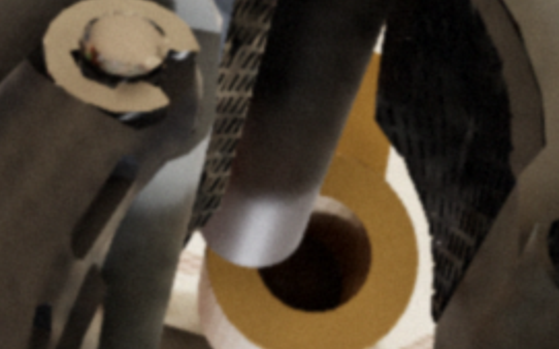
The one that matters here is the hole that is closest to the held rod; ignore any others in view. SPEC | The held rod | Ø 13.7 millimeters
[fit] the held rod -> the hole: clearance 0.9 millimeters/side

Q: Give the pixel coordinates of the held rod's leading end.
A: [249, 221]
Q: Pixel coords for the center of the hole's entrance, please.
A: [313, 252]
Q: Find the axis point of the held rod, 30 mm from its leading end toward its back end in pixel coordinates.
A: [297, 72]
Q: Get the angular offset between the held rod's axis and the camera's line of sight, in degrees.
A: 34°
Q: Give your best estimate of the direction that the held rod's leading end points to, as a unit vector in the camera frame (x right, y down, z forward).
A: [-0.17, 0.65, 0.74]
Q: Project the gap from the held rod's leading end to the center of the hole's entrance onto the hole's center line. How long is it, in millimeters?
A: Can't tell exactly from nearly end-on: roughly 0 to 11 mm. A look from the side would help.
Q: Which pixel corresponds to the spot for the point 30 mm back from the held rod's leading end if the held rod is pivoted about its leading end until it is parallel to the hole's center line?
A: [268, 170]
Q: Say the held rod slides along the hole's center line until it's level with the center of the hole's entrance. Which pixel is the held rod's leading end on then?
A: [245, 232]
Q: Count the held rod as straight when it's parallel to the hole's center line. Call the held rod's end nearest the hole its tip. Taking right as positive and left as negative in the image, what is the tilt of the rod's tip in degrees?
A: -7°
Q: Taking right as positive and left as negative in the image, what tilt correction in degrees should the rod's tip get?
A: 7°
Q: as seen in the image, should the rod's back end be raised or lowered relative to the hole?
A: it should be lowered.
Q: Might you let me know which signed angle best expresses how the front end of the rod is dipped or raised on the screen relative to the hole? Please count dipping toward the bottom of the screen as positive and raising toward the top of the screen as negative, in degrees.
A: +22°
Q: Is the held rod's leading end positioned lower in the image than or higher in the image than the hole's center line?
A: higher
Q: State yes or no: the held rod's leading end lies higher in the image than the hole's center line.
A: yes
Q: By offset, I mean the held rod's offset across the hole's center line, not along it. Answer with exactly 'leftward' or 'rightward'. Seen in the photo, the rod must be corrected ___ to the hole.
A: rightward
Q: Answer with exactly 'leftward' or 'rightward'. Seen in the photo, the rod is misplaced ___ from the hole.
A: leftward
